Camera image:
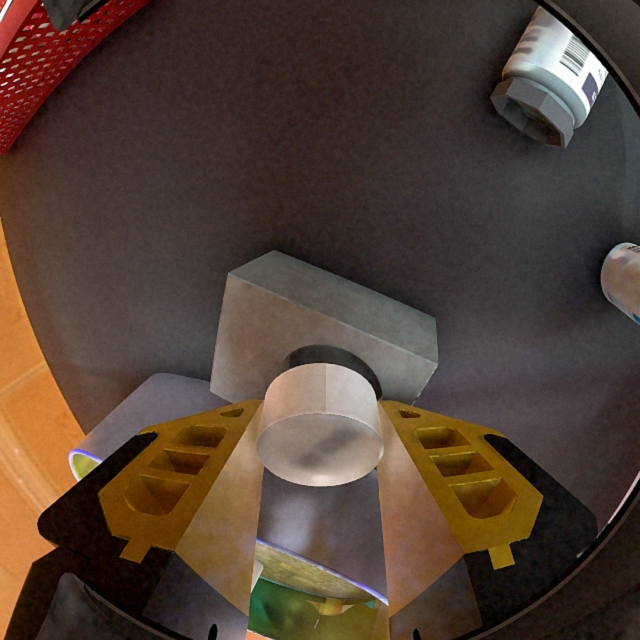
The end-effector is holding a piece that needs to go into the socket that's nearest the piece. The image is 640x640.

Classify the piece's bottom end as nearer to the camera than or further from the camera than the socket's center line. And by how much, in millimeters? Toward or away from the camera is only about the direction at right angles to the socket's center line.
0.4 mm nearer
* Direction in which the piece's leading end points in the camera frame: [0.01, -0.51, 0.86]
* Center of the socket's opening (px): (327, 393)
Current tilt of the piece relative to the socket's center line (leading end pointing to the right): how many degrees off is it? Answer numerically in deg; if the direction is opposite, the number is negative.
-18
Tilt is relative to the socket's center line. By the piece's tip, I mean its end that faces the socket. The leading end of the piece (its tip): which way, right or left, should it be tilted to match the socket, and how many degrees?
Right, 18°
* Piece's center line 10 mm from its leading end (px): (320, 429)
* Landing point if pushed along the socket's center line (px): (326, 392)
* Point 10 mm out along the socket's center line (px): (318, 412)
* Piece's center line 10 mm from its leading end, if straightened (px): (310, 426)
